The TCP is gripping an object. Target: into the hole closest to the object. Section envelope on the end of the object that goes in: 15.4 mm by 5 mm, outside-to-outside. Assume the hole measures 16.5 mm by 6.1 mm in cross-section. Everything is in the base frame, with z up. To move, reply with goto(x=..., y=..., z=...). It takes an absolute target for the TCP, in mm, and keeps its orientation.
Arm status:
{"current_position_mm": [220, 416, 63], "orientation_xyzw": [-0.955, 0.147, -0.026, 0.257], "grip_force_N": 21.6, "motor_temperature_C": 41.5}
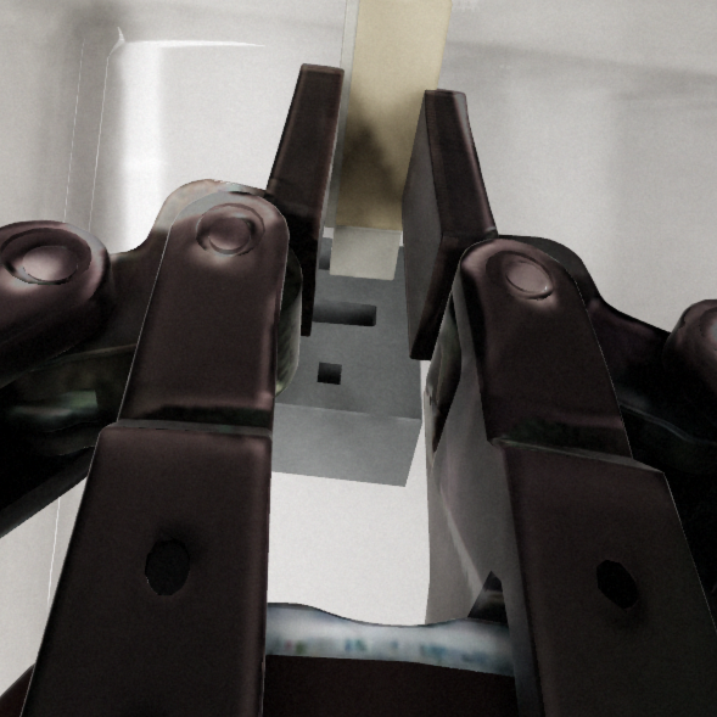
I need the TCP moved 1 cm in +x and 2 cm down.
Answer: goto(x=230, y=416, z=43)

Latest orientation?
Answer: [-0.955, 0.147, -0.026, 0.257]
